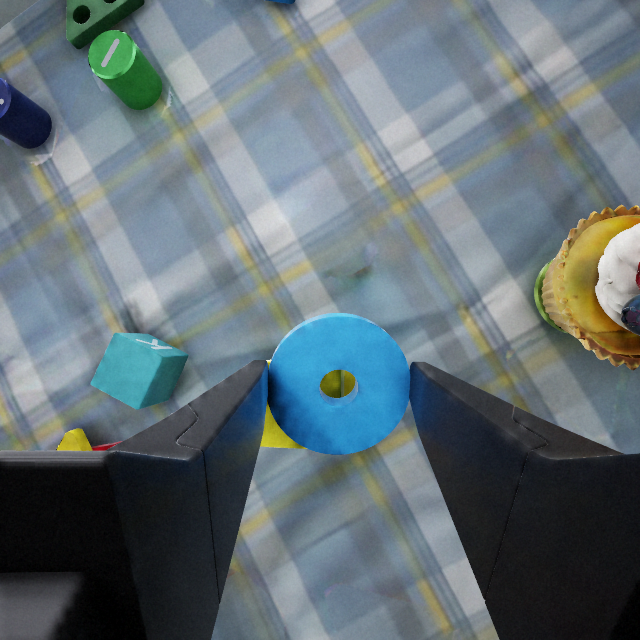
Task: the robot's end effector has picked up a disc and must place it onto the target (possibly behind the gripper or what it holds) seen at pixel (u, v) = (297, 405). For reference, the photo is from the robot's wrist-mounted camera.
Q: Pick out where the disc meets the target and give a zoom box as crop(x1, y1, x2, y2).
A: crop(200, 230, 450, 480)
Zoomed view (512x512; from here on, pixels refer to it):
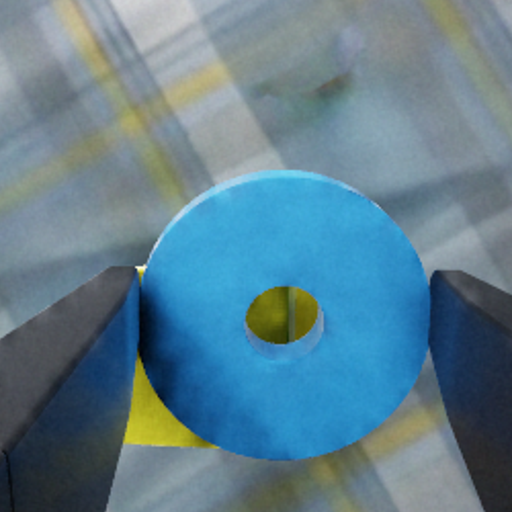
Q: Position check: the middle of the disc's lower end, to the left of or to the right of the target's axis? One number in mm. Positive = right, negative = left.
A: 14.3
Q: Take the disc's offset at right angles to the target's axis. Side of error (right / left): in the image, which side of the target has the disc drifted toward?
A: Right
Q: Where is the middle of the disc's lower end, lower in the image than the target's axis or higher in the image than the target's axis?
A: higher
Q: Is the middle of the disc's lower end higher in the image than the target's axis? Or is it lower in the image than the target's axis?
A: higher
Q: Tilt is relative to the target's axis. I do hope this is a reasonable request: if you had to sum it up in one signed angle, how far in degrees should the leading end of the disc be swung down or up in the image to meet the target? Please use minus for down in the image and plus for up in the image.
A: -14°
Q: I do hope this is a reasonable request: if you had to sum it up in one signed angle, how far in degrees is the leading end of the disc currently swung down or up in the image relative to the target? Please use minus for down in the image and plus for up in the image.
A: +14°
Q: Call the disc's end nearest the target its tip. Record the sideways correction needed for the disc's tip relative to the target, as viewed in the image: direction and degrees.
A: Right, 8°
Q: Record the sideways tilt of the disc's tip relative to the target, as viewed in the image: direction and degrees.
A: Left, 8°
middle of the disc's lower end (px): [280, 307]
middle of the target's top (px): [200, 359]
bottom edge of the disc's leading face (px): [278, 436]
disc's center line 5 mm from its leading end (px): [283, 318]
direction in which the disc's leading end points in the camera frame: [-0.03, -0.18, 0.98]
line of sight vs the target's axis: 14 degrees
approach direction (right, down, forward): [0.11, 0.06, 0.99]
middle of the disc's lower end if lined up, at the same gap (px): [190, 369]
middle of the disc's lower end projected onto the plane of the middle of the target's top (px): [284, 301]
